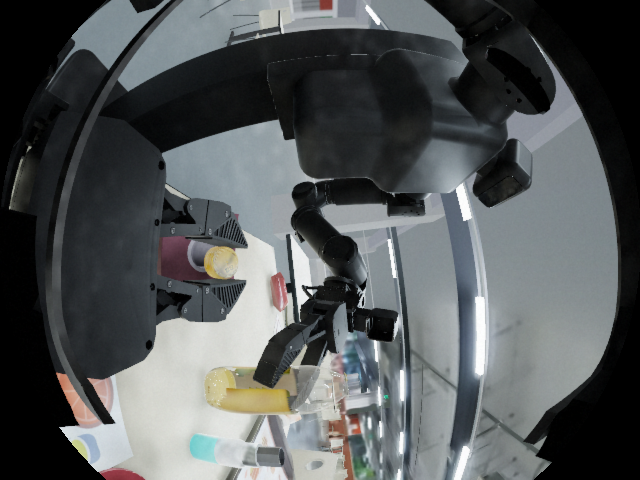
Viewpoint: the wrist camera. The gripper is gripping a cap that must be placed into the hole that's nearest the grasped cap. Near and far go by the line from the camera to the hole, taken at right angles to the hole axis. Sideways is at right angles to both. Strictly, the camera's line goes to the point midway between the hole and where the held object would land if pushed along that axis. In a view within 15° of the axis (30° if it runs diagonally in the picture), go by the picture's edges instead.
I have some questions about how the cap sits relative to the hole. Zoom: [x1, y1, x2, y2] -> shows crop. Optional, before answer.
[150, 220, 250, 320]
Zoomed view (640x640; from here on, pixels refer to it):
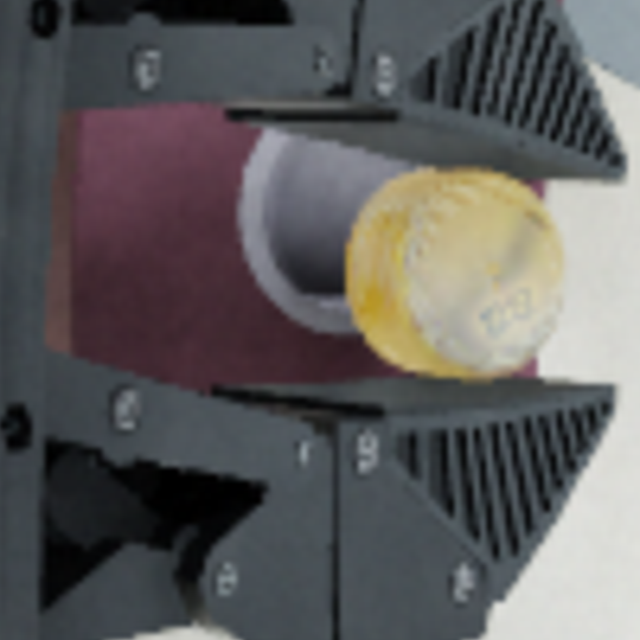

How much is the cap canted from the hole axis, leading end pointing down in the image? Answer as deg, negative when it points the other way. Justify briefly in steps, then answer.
Leading end at [430, 271]
10 mm back along its center line: [465, 274]
If it were straight, that would be at [460, 284]
The difference has a component of 11.2 px up in the image
At about 6.8 px/mm, that's 11.2 / 6.8 = 1.6 mm
Its back end leans asin(1.6 / 10) = 9° that way, so its leading end points down in the image
Answer: 9

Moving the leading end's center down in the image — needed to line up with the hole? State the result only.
No

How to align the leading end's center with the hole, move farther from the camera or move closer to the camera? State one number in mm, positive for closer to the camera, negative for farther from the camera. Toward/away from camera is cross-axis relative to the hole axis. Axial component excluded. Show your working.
Leading end at [430, 271], hole at [357, 207]
Gap along the axis ≈ 14.3 mm
Pushed straight in, it lands at [391, 254]
Its miss has a component of 47.9 px farther from the camera
Scale that way ≈ 5.52 px/mm
Offset = 47.9 / 5.52 = 8.7 mm
Answer: 8.7

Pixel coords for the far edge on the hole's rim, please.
[440, 242]

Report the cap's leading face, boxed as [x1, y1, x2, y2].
[343, 169, 511, 372]

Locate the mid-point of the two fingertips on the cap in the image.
[538, 279]

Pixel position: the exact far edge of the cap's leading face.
[507, 301]

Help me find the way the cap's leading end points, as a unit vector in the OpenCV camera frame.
[-0.85, 0.04, 0.53]
